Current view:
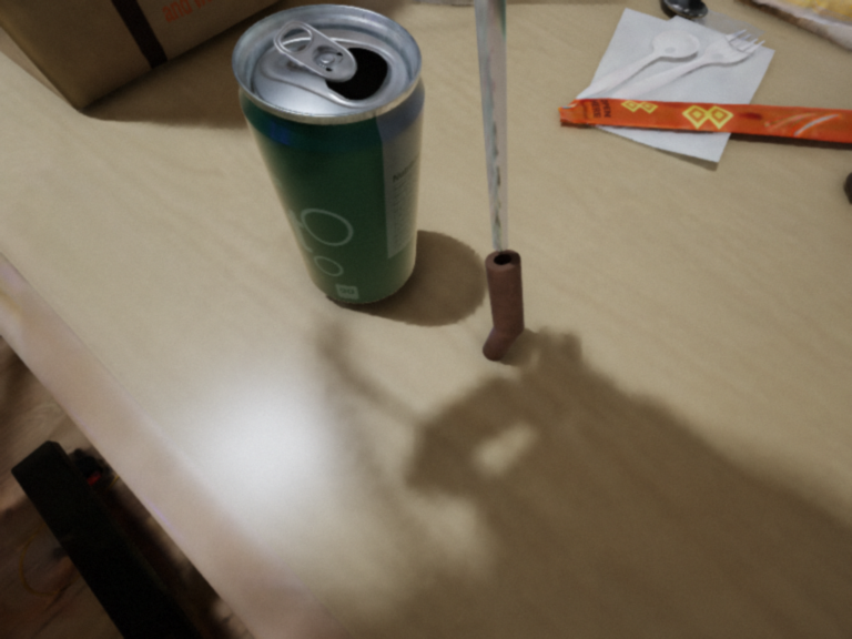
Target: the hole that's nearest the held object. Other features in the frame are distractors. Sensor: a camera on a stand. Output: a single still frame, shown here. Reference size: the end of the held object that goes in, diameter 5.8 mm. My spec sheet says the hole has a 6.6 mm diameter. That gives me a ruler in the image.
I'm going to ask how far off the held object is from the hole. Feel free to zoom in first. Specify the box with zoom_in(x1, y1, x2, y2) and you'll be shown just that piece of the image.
zoom_in(440, 140, 600, 300)
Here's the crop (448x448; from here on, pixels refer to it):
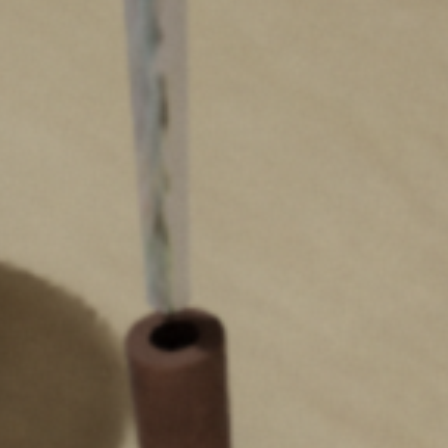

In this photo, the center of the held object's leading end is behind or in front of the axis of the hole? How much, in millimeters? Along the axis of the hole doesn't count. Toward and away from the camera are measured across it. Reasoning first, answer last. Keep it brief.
Leading end at (168, 294), hole at (174, 335)
Gap along the axis ≈ 6.4 mm
Pushed straight in, it lands at (172, 335)
Its miss has a component of 0.5 px away from the viewer
Scale that way ≈ 4.53 px/mm
Offset = 0.5 / 4.53 = 0.1 mm
Answer: 0.1 mm behind

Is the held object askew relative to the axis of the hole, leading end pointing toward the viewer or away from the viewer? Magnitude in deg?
19° away
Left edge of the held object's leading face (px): (145, 296)
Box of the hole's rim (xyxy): [148, 320, 200, 351]
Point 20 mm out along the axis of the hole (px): (161, 198)
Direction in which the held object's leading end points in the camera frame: [0.20, 0.44, 0.88]
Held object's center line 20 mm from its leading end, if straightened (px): (154, 147)
